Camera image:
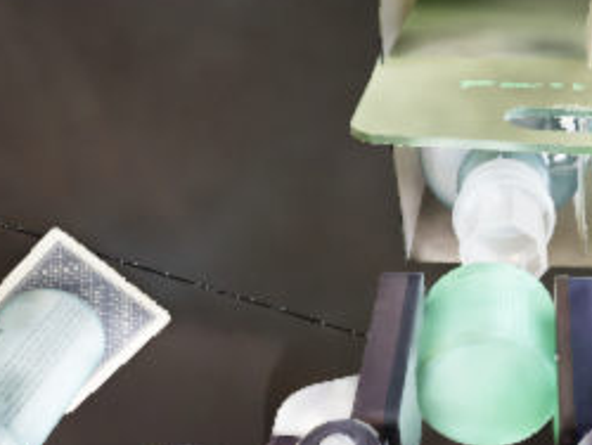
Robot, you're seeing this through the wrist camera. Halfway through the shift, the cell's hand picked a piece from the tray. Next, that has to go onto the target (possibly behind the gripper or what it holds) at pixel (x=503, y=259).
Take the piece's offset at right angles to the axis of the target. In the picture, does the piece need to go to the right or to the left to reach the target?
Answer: It needs to go to the right.

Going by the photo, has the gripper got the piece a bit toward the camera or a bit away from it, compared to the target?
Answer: A bit toward the camera, 6.5 mm.

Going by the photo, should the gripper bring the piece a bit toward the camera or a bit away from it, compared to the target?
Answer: A bit away from the camera, 6.5 mm.
